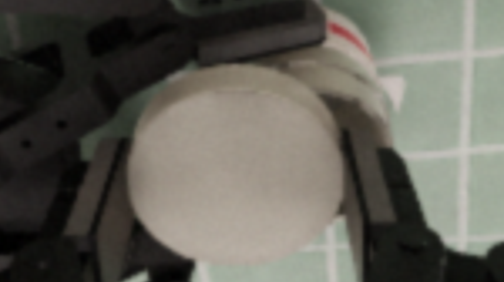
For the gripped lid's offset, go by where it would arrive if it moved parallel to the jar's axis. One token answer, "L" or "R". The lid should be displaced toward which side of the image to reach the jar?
R

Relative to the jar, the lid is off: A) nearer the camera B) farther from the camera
A

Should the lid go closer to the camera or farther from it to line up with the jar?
Farther
